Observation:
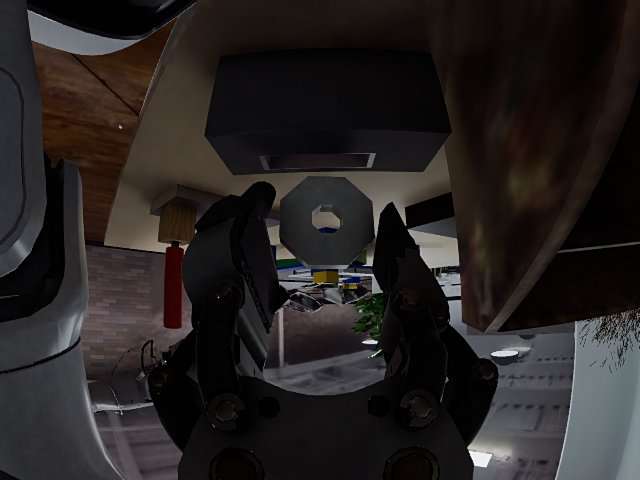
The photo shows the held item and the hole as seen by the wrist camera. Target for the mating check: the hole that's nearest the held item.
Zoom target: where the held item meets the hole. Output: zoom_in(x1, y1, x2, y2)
zoom_in(190, 130, 390, 330)
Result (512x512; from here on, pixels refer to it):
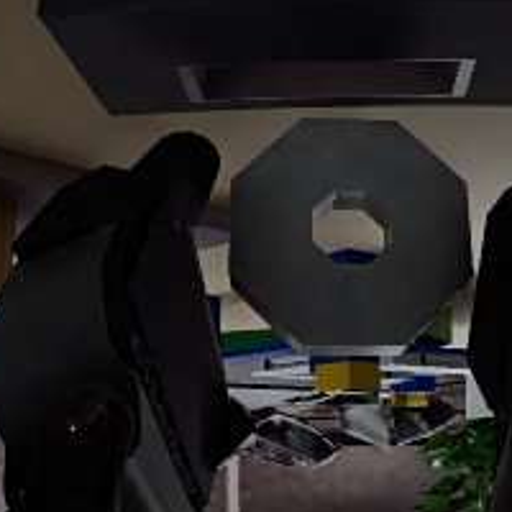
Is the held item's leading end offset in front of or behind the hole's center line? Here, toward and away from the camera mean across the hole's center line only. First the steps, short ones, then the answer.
Leading end at (347, 129), hole at (326, 79)
Gap along the axis ≈ 5.1 mm
Pushed straight in, it lands at (346, 104)
Its miss has a component of 24.8 px away from the viewer
Scale that way ≈ 2.42 px/mm
Offset = 24.8 / 2.42 = 10.2 mm
Final answer: Behind
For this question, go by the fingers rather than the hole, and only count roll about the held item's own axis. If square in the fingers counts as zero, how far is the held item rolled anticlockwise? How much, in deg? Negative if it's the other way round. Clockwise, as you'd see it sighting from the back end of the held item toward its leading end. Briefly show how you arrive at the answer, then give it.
Across its leading end, its midline runs from (292, 128) to (401, 131)
Square in the fingers, that would run from (292, 131) to (401, 128)
So it's rolled about 6° clockwise
Final answer: -6
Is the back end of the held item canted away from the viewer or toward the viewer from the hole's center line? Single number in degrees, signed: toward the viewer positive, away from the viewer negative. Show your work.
If it were straight, the held item would be seen about 68° from end-on
It's seen about 62° from end-on
Its back end leans 68 - 62 = 6° toward the viewer, so its leading end points away from the viewer
Final answer: 6
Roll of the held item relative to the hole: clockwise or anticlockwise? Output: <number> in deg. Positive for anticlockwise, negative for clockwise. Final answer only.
-5
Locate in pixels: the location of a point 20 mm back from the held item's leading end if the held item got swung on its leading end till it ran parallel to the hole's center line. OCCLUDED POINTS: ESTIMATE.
(349, 238)
